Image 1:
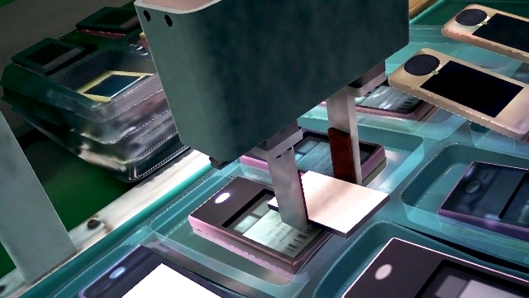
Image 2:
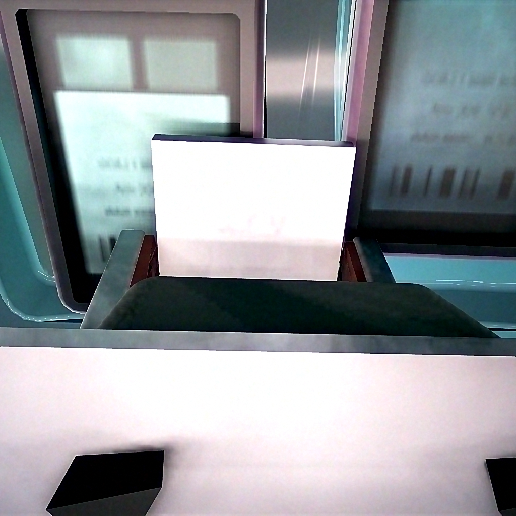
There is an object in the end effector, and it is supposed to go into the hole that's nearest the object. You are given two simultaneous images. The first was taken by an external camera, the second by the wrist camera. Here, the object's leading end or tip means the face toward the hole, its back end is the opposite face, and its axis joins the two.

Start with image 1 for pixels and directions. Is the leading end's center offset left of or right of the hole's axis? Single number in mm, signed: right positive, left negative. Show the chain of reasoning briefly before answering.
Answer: Leading end at (327, 204), hole at (278, 220)
Gap along the axis ≈ 2.2 mm
Pushed straight in, it lands at (327, 207)
Its miss has a component of 51.0 px right
Scale that way ≈ 1.57 px/mm
Offset = 51.0 / 1.57 = 32.5 mm
So: 32.5
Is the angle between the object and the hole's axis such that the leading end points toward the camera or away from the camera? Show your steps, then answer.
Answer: If it were straight, the object would be seen about 53° from end-on
It's seen about 56° from end-on
Its back end leans 56 - 53 = 3° away from the camera, so its leading end points toward the camera
So: toward
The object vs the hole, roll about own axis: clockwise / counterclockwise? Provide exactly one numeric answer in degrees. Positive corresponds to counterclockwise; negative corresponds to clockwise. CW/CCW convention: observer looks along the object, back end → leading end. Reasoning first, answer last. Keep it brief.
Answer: Across its leading end, its midline runs from (305, 222) to (347, 187)
Matched to the hole, that would run from (305, 223) to (347, 187)
So it's rolled about 1° clockwise
So: -1
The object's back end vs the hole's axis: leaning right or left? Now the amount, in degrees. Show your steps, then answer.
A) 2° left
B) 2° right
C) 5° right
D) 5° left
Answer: Leading end at (327, 204)
10 mm back along its center line: (323, 191)
If it were straight, that would be at (323, 192)
The difference has a component of 0.5 px right
At about 1.61 px/mm, that's 0.5 / 1.61 = 0.3 mm
Its back end leans asin(0.3 / 10) = 2° that way, so its leading end points left
So: B
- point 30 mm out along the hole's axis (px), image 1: (265, 182)
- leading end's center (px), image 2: (248, 273)
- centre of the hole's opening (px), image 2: (144, 180)
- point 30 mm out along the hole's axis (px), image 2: (104, 244)
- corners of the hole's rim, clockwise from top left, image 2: (12, 5), (243, 11), (241, 309), (72, 303)
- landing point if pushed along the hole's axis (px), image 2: (248, 269)
